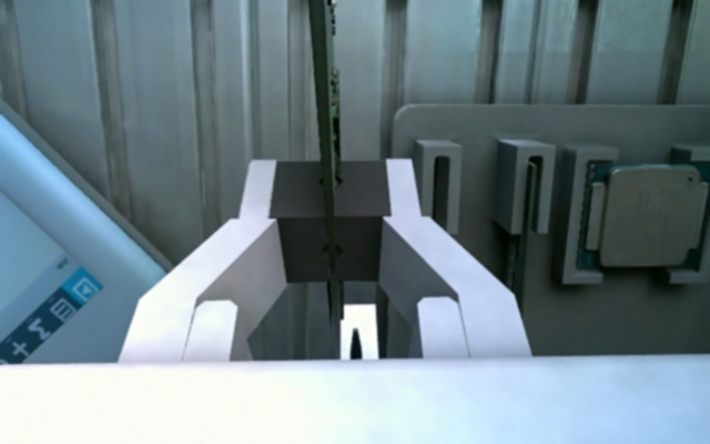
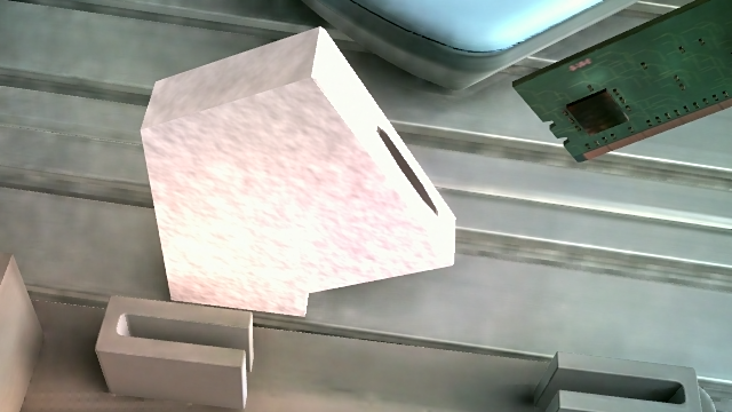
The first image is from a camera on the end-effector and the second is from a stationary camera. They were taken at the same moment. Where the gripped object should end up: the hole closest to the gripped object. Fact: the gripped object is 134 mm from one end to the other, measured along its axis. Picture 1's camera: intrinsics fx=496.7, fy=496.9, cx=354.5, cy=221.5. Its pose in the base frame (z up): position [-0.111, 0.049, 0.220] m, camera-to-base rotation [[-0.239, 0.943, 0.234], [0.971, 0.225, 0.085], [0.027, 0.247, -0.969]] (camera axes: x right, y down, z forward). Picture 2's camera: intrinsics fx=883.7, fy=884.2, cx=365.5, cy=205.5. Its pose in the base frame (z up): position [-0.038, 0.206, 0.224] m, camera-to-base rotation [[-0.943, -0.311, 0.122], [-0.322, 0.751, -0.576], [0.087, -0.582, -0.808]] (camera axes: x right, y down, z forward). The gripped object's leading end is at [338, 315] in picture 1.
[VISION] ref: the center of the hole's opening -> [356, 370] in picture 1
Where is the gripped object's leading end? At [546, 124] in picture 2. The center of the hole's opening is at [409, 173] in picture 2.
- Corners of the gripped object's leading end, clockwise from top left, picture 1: [336, 271], [340, 271], [341, 364], [336, 364]
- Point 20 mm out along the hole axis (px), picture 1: [357, 341]
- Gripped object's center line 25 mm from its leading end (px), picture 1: [336, 280]
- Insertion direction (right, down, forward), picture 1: [-0.01, 0.69, 0.72]
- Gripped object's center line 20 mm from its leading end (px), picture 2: [630, 90]
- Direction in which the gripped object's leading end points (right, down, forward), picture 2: [-0.79, 0.31, 0.53]
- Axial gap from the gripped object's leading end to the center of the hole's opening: 33.1 mm
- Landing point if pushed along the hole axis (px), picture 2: [413, 158]
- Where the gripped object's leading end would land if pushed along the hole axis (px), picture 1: [339, 366]
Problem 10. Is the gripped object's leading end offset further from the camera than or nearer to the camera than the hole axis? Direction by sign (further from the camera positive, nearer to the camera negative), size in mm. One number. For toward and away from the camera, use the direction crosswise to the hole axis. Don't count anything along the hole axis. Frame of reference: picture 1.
1.5
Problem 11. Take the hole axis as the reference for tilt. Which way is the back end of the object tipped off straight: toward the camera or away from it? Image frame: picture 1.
The back end is tipped toward the camera.
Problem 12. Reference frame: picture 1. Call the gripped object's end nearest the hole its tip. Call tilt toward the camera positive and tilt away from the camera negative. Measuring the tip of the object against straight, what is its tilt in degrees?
-11°
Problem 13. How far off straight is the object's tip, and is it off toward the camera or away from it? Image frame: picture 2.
8°, away from the camera
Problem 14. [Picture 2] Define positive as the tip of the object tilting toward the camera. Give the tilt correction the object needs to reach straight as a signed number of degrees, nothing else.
8
